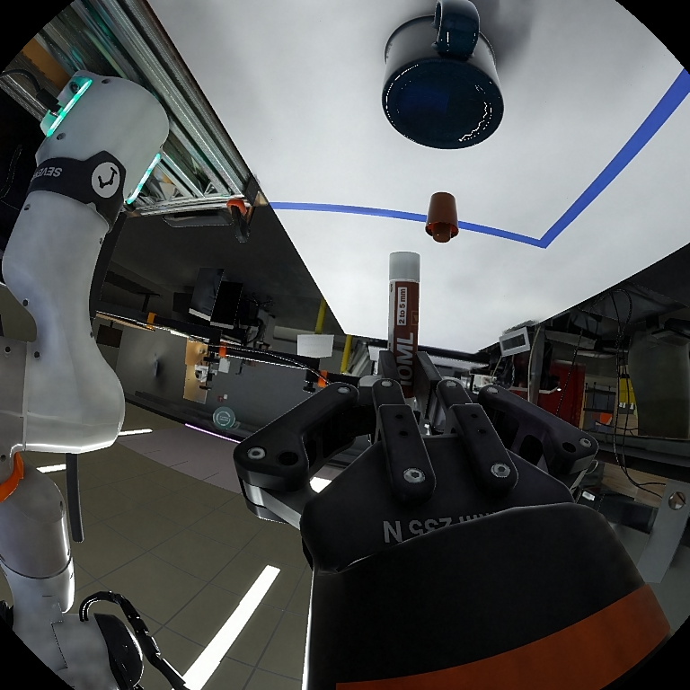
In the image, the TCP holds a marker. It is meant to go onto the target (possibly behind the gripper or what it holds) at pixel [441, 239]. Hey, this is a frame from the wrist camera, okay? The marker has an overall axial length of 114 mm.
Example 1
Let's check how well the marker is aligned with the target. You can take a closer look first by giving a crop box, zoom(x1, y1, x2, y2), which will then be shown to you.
zoom(340, 210, 480, 350)
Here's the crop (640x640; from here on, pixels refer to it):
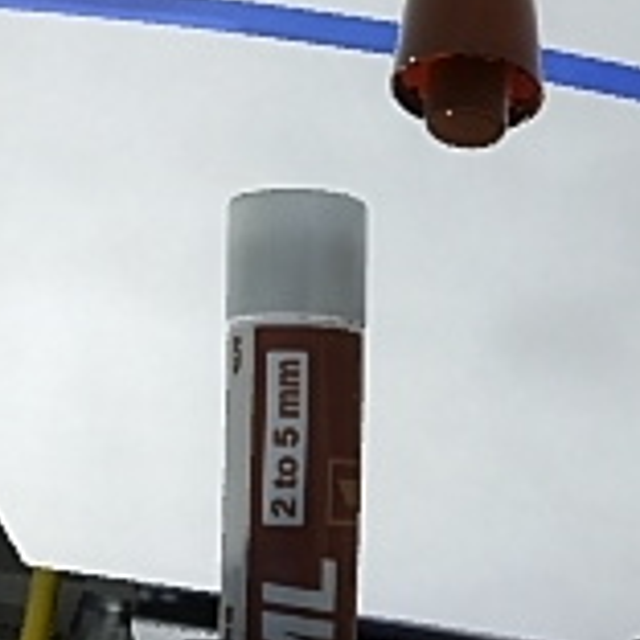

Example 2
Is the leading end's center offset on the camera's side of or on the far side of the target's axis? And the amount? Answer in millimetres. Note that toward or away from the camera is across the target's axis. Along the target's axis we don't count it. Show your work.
Leading end at (297, 204), target at (465, 131)
Gap along the axis ≈ 6.8 mm
Pushed straight on, it lands at (302, 157)
Its miss has a component of 43.4 px away from the camera
Scale that way ≈ 3.85 px/mm
Offset = 43.4 / 3.85 = 11.3 mm
Answer: Far side, 11.3 mm

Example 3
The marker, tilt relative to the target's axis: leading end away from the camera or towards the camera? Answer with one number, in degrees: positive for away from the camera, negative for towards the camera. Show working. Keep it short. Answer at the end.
If it were straight, the marker would be seen about 64° from end-on
It's seen about 77° from end-on
Its back end leans 77 - 64 = 13° away from the camera, so its leading end points towards the camera
Answer: -13
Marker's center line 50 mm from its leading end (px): (288, 598)
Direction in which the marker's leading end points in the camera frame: [0.03, -1.00, -0.07]
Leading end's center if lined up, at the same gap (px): (462, 181)
